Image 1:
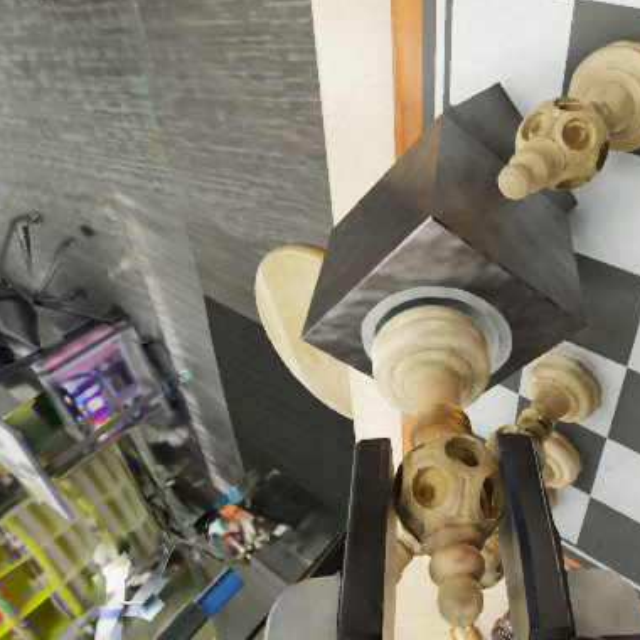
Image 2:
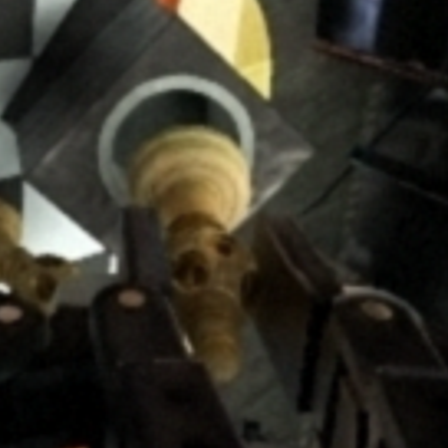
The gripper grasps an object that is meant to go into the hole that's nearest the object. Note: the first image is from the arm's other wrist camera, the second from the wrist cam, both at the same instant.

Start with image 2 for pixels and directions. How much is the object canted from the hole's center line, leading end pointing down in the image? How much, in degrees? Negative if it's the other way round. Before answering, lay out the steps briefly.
Leading end at [187, 176]
50 mm back along its center line: [212, 300]
If it were straight, that would be at [250, 262]
The difference has a component of 38.5 px down in the image
At about 4.87 px/mm, that's 38.5 / 4.87 = 7.9 mm
Its back end leans asin(7.9 / 50) = 9° that way, so its leading end points up in the image
Answer: -9
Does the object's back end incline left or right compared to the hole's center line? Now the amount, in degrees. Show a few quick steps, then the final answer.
Leading end at [187, 176]
50 mm back along its center line: [212, 300]
If it were straight, that would be at [250, 262]
The difference has a component of 34.8 px left
At about 5.19 px/mm, that's 34.8 / 5.19 = 6.7 mm
Its back end leans asin(6.7 / 50) = 8° that way, so its leading end points right
Answer: 8 degrees left
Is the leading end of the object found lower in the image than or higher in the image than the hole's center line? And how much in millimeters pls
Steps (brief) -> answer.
Leading end at [187, 176], hole at [177, 152]
Gap along the axis ≈ 6.2 mm
Pushed straight in, it lands at [181, 168]
Its miss has a component of 15.7 px down in the image
Scale that way ≈ 3.79 px/mm
Offset = 15.7 / 3.79 = 4.1 mm
Answer: 4.1 mm lower
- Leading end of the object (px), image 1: [429, 349]
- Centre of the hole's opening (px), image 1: [436, 341]
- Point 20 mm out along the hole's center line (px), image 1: [432, 403]
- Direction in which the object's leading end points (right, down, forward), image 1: [-0.09, -0.53, 0.84]
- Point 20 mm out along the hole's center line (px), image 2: [197, 178]
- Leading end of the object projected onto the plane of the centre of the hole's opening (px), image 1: [430, 331]
